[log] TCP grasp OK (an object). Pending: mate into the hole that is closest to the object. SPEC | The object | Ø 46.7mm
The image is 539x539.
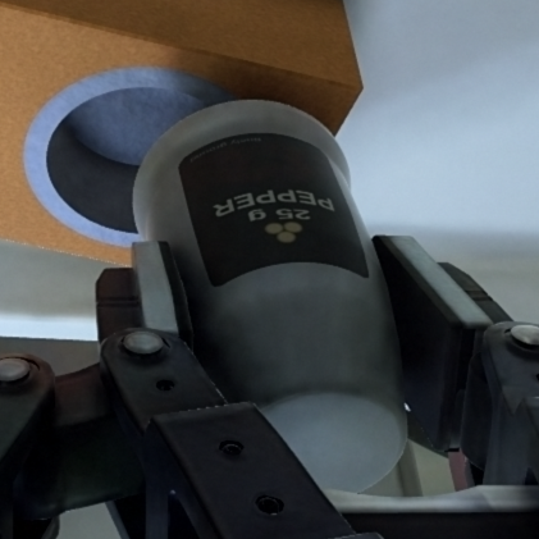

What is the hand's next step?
Tilt the object's rear end 6 degrees left and 10 degrees farther from the camera, pivoting on its leading end. Move the object 21 mm left and 6 mm farther from the camera. Then slide it straight in.
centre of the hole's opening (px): [144, 166]
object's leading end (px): [238, 192]
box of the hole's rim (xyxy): [46, 87, 245, 234]
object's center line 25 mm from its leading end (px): [260, 264]
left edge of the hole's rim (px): [46, 167]
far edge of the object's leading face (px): [238, 275]
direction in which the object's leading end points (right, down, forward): [0.00, -0.55, 0.84]
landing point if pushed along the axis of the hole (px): [235, 146]
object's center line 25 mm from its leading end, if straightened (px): [244, 281]
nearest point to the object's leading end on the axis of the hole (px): [142, 211]
